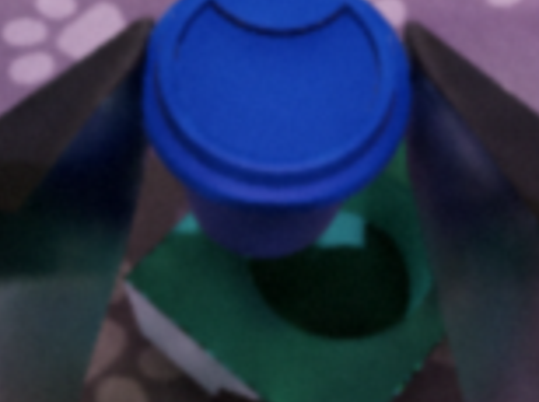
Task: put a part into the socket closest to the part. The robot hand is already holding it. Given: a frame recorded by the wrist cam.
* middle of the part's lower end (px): (263, 187)
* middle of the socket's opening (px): (342, 247)
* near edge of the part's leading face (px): (245, 258)
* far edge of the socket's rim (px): (360, 162)
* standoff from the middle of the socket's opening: 7.9 mm
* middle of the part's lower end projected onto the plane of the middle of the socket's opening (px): (262, 203)
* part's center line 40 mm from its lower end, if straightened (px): (275, 82)

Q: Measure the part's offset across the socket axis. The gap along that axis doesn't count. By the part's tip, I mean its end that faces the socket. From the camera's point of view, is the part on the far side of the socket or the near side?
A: The far side

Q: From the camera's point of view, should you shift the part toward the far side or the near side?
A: The near side

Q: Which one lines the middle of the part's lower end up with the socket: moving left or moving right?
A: right
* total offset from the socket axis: 16.7 mm
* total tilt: 0.9°
